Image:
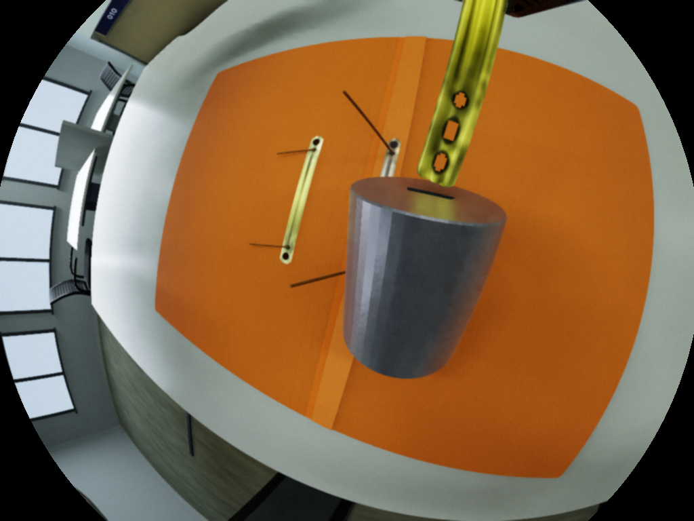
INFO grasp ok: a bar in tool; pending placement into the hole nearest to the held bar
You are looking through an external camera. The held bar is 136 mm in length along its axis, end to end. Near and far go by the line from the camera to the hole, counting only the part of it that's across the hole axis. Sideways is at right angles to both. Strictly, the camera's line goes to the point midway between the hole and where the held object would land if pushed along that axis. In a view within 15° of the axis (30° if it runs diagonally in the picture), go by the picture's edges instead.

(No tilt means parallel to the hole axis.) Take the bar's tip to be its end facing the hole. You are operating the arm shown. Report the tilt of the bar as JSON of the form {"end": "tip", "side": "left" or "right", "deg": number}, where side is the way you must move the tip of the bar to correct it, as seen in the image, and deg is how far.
{"end": "tip", "side": "right", "deg": 10.7}
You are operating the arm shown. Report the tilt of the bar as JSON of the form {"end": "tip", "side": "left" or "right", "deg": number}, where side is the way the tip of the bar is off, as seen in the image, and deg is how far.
{"end": "tip", "side": "left", "deg": 10.7}
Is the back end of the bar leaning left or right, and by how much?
Right, 10.7°
